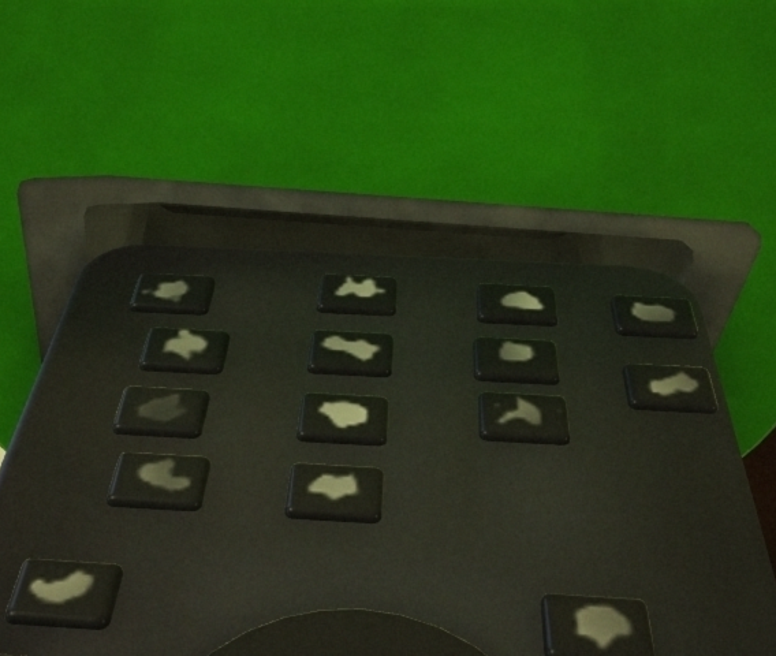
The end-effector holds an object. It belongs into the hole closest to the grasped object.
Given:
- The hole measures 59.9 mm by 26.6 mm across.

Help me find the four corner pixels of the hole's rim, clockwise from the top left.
(81, 196), (701, 241), (627, 424), (100, 391)
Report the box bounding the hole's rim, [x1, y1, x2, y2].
[81, 196, 701, 424]
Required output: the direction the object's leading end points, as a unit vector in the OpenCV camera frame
[0.07, -0.66, 0.74]
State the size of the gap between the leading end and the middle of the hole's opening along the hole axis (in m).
0.0025
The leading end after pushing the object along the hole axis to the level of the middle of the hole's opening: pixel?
(382, 319)
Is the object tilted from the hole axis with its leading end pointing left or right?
right
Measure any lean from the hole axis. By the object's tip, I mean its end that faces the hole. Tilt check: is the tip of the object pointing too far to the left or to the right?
right
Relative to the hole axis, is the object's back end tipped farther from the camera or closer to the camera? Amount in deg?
1° closer
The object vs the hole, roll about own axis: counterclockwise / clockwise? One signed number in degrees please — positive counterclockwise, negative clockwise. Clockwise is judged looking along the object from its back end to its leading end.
5
